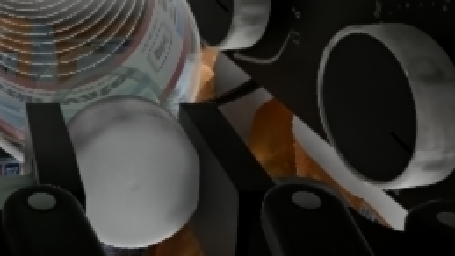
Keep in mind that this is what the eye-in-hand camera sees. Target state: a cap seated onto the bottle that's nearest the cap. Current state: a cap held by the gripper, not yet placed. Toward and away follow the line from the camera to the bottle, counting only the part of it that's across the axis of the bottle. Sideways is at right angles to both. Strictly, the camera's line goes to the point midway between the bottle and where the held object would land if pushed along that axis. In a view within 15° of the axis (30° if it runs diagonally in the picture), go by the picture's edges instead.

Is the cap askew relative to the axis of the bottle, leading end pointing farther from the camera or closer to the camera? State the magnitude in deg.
farther, 6°
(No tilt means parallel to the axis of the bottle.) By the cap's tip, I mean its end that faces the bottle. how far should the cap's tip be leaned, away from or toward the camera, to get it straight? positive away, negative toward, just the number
-6°
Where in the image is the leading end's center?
[121, 159]
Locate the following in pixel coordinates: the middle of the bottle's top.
[108, 126]
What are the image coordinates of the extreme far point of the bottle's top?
[130, 178]
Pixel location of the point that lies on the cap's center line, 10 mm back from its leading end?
[132, 182]
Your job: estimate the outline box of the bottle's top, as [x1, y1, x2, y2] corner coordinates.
[44, 67, 173, 183]
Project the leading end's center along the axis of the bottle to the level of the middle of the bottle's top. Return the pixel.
[108, 126]
